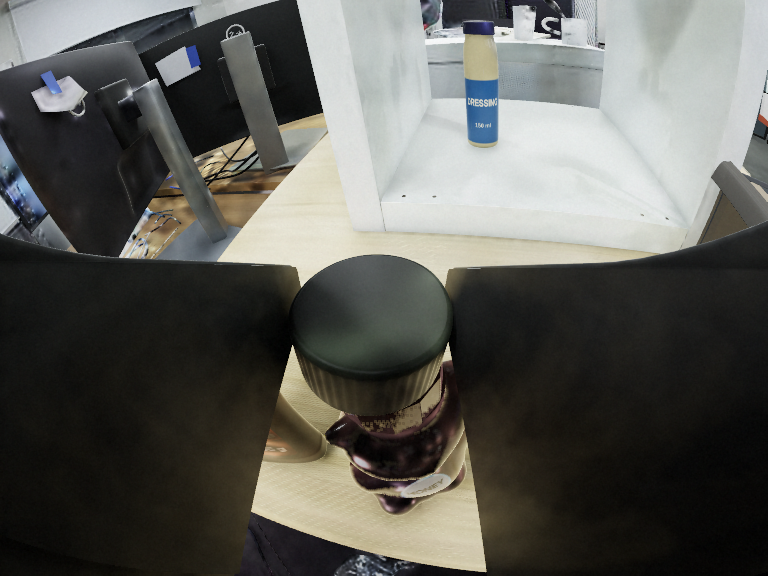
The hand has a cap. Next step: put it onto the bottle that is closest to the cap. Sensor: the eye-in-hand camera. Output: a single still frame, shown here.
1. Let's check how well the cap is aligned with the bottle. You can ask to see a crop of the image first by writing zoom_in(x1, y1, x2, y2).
zoom_in(270, 250, 490, 470)
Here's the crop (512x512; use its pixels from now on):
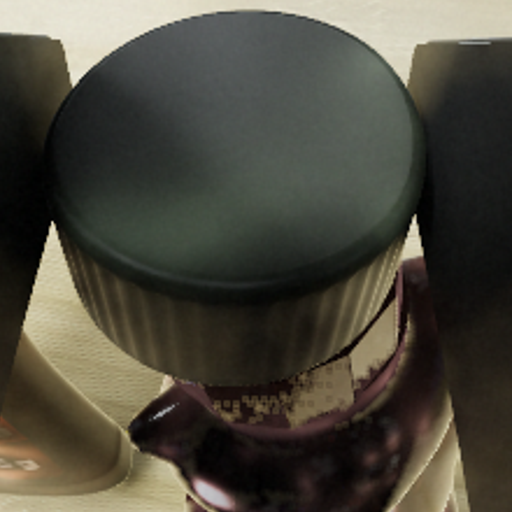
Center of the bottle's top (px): (260, 254)
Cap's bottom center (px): (234, 232)
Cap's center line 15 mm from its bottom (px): (232, 155)
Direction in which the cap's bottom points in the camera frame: [-0.01, 0.66, 0.75]
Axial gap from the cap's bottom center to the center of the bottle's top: 5 mm
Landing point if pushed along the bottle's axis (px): (242, 256)
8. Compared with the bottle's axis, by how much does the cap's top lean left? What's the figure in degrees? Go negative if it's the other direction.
-8
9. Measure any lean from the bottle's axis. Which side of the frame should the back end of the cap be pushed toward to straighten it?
Left
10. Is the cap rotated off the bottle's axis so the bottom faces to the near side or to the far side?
Far side
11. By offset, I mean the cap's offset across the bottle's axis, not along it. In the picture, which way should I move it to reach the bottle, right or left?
right
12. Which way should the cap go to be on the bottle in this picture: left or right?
right
